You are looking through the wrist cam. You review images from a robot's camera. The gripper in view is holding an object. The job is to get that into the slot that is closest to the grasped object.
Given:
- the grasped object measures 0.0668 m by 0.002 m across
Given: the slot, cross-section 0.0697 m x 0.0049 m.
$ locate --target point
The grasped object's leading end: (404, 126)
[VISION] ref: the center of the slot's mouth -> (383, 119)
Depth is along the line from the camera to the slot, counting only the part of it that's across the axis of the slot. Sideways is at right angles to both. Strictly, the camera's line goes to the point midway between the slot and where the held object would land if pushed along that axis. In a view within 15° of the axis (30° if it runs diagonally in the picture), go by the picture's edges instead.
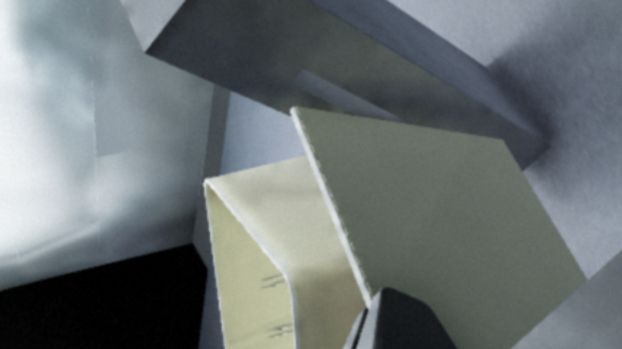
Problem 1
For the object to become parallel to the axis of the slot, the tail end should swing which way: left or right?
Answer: right

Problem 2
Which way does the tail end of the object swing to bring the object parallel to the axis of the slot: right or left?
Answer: right

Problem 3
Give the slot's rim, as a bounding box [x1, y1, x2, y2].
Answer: [290, 69, 458, 158]

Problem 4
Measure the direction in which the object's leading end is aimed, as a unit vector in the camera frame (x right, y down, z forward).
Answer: [-0.29, -0.75, 0.59]

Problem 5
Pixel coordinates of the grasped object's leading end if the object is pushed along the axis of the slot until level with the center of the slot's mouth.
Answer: (388, 103)

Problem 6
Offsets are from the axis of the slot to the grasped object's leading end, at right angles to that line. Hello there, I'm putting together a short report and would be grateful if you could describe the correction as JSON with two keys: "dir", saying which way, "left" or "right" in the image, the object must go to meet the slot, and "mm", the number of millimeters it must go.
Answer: {"dir": "left", "mm": 3.4}

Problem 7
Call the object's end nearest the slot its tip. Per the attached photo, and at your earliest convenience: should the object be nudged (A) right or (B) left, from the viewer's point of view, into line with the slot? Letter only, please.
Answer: B

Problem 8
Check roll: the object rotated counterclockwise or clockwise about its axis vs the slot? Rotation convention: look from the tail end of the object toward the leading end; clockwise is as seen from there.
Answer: counterclockwise

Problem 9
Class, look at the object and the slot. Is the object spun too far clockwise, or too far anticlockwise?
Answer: anticlockwise

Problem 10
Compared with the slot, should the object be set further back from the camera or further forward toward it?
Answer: Further back

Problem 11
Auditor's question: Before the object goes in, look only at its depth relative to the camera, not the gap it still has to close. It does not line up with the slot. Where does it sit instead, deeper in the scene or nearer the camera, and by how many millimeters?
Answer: Nearer the camera, 4.7 mm

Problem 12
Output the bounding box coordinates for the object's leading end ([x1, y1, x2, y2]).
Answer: [290, 105, 501, 143]

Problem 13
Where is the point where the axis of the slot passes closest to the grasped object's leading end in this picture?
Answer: (399, 142)
